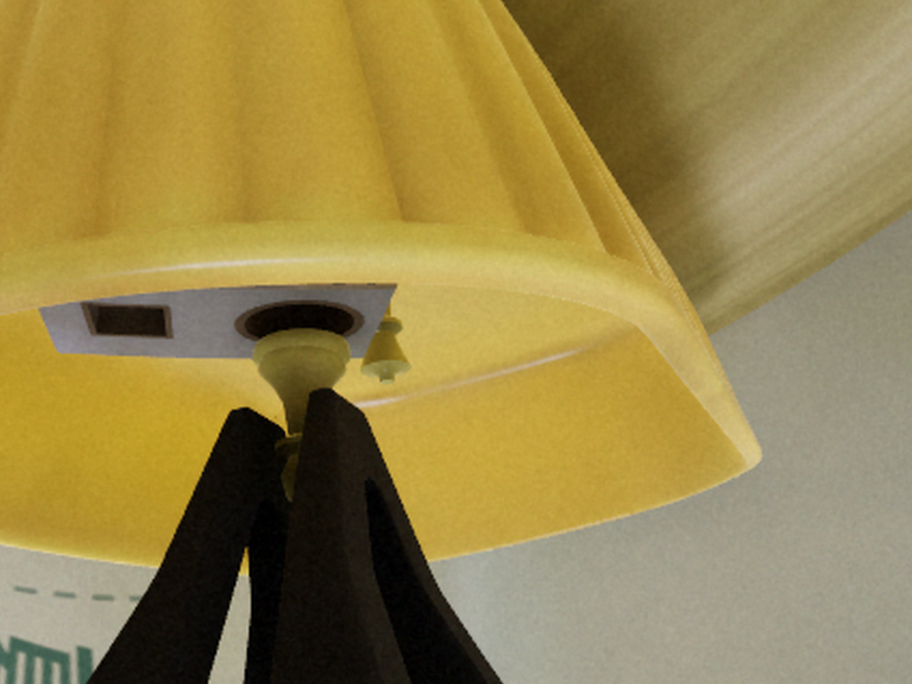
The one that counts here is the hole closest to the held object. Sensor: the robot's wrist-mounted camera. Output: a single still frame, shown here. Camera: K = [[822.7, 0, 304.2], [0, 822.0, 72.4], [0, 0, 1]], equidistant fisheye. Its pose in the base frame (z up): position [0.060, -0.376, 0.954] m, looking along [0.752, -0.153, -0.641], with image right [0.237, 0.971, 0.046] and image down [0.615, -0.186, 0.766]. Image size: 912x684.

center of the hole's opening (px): [299, 324]
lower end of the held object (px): [301, 349]
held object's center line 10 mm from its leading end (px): [303, 400]
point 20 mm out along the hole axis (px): [304, 436]
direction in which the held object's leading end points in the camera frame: [-0.05, -0.70, 0.72]
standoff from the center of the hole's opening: 2.9 mm
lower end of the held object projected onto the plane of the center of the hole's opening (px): [300, 333]
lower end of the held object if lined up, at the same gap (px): [300, 340]

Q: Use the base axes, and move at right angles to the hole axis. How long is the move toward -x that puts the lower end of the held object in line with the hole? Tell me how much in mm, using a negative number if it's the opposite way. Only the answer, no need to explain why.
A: 4.3

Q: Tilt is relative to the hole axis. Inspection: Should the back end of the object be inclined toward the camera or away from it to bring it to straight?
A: The back end should be inclined 5.8° away from the camera.

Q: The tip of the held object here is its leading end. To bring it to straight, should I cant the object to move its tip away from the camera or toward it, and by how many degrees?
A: Tip toward the camera, 5.8°

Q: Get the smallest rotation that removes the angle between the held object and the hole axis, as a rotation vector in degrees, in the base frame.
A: [1, 6, 0]

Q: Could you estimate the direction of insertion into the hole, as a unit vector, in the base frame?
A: [0.00, 0.00, -1.00]

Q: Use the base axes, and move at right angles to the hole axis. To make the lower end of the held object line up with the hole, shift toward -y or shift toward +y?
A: +y

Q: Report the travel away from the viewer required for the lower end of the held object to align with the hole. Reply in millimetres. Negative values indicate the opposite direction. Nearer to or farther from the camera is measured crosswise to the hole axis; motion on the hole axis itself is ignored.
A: -4.4

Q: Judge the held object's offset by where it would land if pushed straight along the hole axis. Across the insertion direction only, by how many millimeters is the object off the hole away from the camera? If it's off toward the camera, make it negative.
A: +4.4 mm
